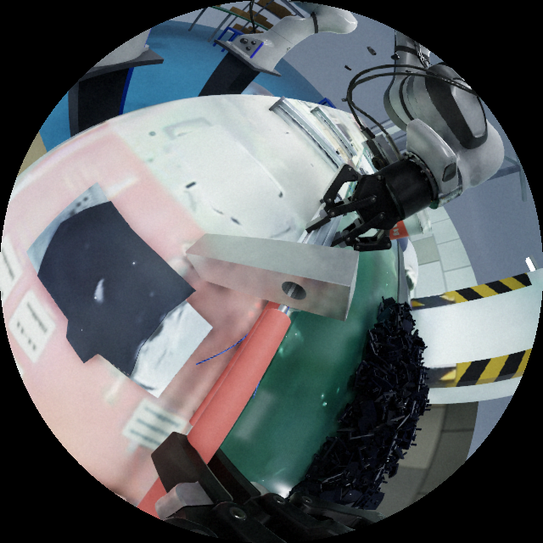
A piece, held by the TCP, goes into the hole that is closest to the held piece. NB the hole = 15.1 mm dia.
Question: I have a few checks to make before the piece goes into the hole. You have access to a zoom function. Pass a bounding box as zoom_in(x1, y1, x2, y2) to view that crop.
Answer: zoom_in(210, 240, 370, 400)
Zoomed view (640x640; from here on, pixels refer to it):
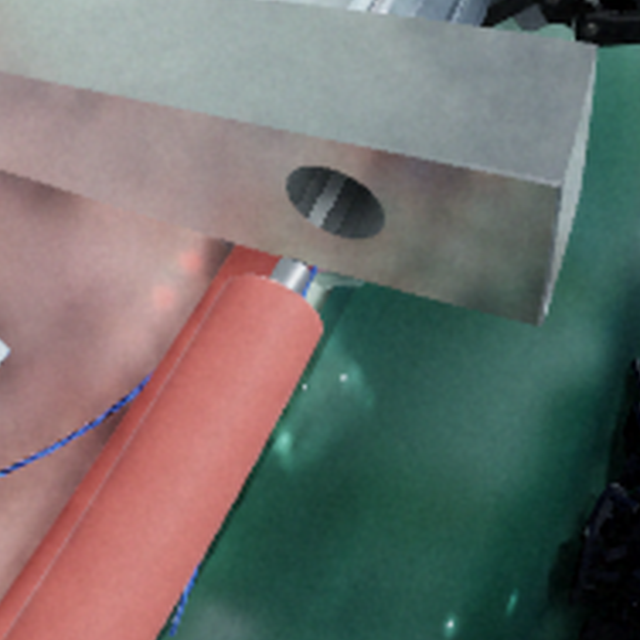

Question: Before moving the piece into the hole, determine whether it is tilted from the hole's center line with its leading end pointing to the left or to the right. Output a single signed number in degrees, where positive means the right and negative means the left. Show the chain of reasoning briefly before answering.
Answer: Leading end at (295, 267)
50 mm back along its center line: (105, 596)
If it were straight, that would be at (101, 593)
The difference has a component of 5.5 px to the right
At about 8.8 px/mm, that's 5.5 / 8.8 = 0.6 mm
Its rear end leans asin(0.6 / 50) = 1° that way, so its leading end points to the left
=> -1

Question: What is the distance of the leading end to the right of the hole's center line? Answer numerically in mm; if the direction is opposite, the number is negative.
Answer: -0.4

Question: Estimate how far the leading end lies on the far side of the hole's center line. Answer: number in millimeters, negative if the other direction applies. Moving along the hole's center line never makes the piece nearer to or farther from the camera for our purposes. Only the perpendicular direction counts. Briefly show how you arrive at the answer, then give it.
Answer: Leading end at (295, 267), hole at (334, 204)
Gap along the axis ≈ 10.0 mm
Pushed straight in, it lands at (325, 213)
Its miss has a component of 12.3 px further from the camera
Scale that way ≈ 3.83 px/mm
Offset = 12.3 / 3.83 = 3.2 mm
=> 3.2
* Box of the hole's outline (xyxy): [285, 165, 385, 239]
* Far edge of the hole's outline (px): (320, 228)
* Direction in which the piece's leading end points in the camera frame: [0.45, -0.68, 0.58]
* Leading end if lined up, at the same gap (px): (304, 258)
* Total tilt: 1°
